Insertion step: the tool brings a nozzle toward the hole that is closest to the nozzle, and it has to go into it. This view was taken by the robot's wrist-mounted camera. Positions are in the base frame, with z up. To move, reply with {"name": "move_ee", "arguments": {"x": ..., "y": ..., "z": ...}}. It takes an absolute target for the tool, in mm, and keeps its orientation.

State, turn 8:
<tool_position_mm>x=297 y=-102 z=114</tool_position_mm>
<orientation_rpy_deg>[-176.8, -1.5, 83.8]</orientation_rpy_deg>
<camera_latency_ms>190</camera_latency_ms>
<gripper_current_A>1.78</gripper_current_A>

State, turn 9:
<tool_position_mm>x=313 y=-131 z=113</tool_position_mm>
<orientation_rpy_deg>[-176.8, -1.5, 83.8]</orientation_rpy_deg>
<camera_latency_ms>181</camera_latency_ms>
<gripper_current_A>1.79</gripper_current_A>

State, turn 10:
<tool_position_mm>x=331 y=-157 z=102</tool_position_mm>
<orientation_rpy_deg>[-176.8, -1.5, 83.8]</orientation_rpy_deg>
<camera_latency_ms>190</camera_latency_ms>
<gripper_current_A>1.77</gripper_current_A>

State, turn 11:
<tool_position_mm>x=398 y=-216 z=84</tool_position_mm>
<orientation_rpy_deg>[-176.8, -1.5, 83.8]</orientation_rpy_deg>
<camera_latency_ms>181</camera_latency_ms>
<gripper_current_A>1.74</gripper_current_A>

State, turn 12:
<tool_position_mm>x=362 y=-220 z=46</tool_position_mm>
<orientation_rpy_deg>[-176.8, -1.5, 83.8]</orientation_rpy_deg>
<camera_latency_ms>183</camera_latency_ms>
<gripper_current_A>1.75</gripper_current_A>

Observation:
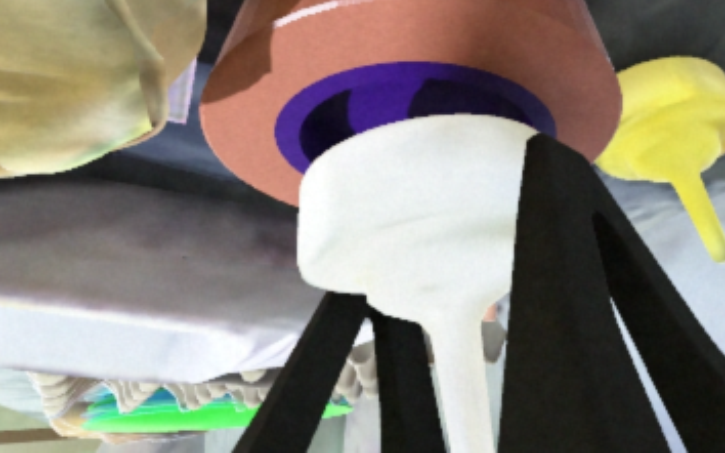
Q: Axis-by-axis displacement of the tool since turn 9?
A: x=49 y=-89 z=-67
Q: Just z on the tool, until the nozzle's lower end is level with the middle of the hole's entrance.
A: {"name": "move_ee", "arguments": {"x": 362, "y": -220, "z": 36}}
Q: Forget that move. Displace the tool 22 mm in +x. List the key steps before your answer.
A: Now at x=362 y=-220 z=46
Move by x=22 y=0 z=0
x: 362 + 22 = 384
y: -220 + 0 = -220
z: 46 + 0 = 46
So: {"name": "move_ee", "arguments": {"x": 384, "y": -220, "z": 46}}
